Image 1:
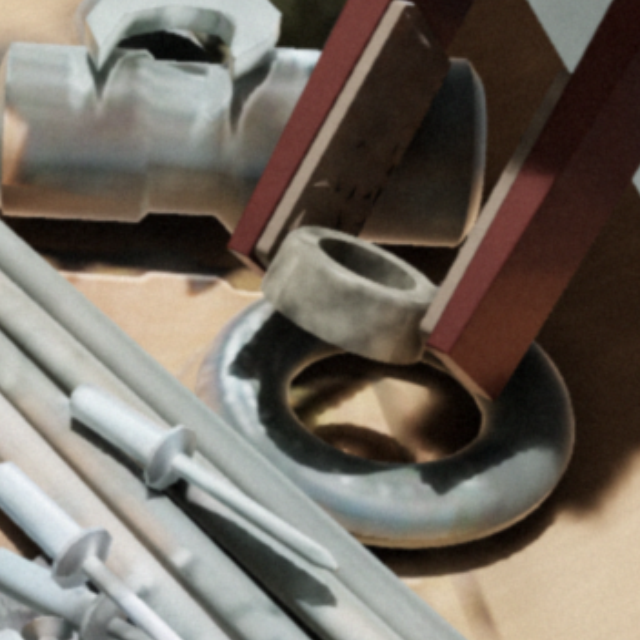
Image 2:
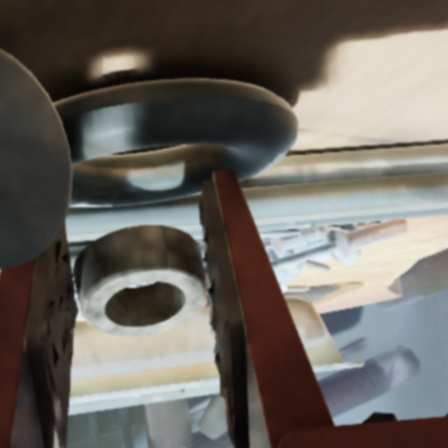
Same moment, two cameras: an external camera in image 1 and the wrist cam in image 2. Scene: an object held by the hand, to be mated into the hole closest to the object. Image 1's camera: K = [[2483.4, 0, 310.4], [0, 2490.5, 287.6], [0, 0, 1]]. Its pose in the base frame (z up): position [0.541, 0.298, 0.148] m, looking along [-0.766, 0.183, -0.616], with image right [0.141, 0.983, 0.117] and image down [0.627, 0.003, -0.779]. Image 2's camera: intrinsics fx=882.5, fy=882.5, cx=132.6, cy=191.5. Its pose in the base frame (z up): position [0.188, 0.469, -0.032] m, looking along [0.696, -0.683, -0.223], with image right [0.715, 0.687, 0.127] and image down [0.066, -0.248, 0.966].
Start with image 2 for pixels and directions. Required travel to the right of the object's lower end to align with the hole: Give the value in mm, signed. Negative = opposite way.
3.9
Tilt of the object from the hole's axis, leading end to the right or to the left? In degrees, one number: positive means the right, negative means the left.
-3
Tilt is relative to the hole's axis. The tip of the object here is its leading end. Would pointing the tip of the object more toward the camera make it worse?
No
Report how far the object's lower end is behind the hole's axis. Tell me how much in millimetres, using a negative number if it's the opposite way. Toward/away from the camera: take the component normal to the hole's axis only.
9.0
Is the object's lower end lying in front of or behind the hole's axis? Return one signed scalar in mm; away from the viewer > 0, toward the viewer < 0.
9.0
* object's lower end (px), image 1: [341, 319]
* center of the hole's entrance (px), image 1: [390, 378]
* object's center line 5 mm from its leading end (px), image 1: [357, 286]
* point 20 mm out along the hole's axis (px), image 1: [411, 262]
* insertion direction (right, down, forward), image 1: [-0.12, 0.78, 0.62]
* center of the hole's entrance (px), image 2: [148, 177]
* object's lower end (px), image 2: [137, 265]
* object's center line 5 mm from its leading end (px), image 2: [142, 289]
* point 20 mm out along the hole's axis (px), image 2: [164, 294]
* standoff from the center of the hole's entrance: 13.4 mm
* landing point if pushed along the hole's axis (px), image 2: [128, 191]
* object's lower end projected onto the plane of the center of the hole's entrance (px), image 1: [328, 397]
